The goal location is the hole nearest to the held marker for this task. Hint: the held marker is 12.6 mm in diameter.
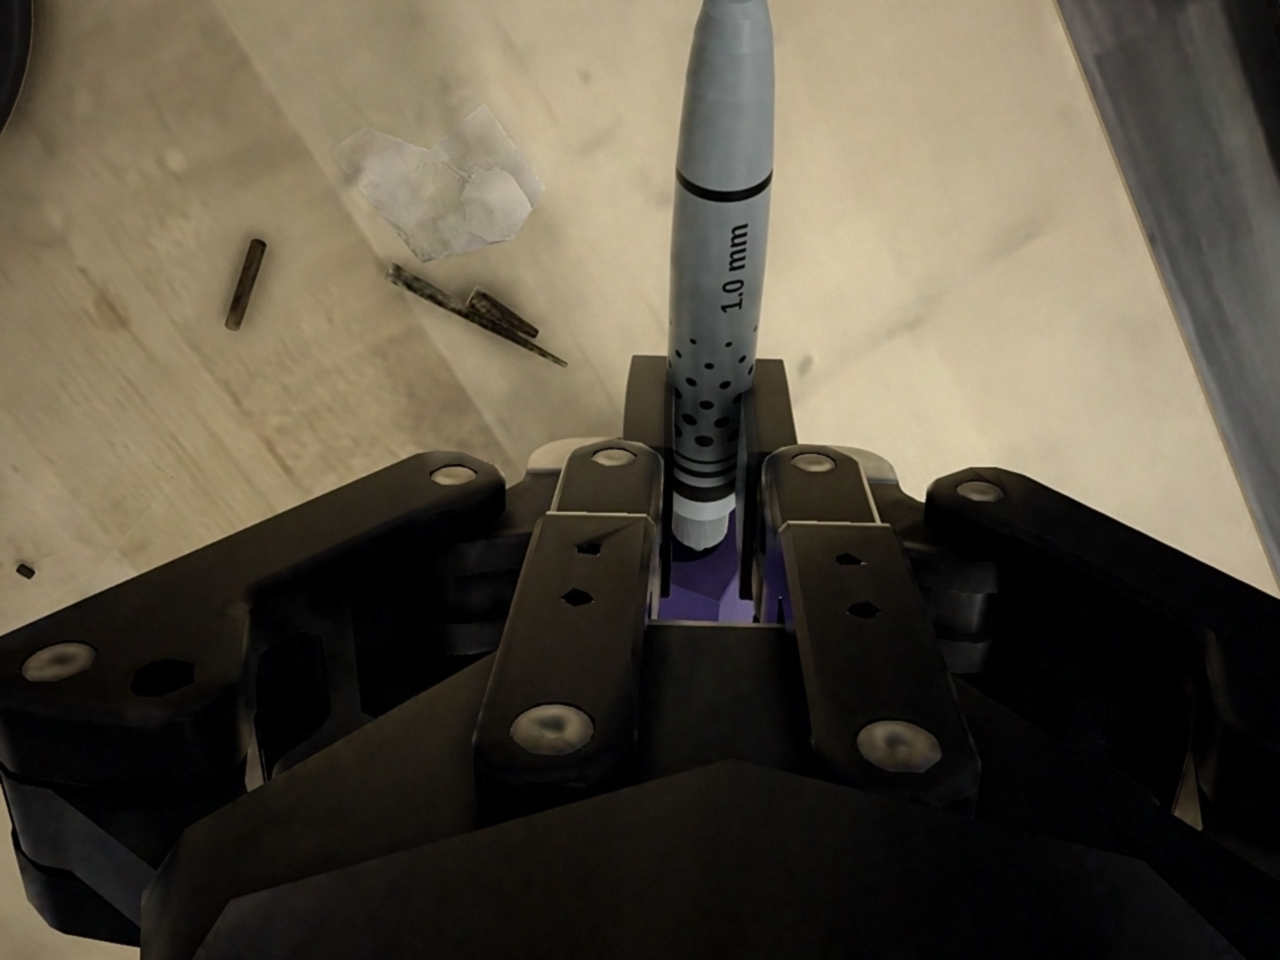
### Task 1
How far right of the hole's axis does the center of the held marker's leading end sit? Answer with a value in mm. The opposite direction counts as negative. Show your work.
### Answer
Leading end at (698, 547), hole at (680, 530)
Gap along the axis ≈ 2.3 mm
Pushed straight in, it lands at (697, 556)
Its miss has a component of 18.7 px right
Scale that way ≈ 5.64 px/mm
Offset = 18.7 / 5.64 = 3.3 mm
Final answer: 3.3
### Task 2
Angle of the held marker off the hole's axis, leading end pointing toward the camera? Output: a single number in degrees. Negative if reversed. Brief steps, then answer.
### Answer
Leading end at (698, 547)
50 mm back along its center line: (711, 346)
If it were straight, that would be at (713, 304)
The difference has a component of 36.3 px toward the camera
At about 3.97 px/mm, that's 36.3 / 3.97 = 9.1 mm
Its tail end leans asin(9.1 / 50) = 10° that way, so its leading end points away from the camera
Final answer: -10
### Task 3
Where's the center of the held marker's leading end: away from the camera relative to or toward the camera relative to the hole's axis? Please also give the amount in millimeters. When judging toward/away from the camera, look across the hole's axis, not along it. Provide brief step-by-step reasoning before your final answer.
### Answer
Leading end at (698, 547), hole at (680, 530)
Gap along the axis ≈ 2.3 mm
Pushed straight in, it lands at (697, 556)
Its miss has a component of 24.6 px toward the camera
Scale that way ≈ 3.98 px/mm
Offset = 24.6 / 3.98 = 6.2 mm
Final answer: 6.2 mm toward
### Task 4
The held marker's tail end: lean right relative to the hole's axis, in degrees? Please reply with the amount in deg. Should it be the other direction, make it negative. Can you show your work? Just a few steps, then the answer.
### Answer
Leading end at (698, 547)
50 mm back along its center line: (711, 346)
If it were straight, that would be at (713, 304)
The difference has a component of 0.6 px left
At about 7.01 px/mm, that's 0.6 / 7.01 = 0.1 mm
Its tail end leans asin(0.1 / 50) = 0° that way
Final answer: 0
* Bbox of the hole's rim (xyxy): [636, 500, 724, 562]
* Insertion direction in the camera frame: [-0.01, 0.74, 0.67]
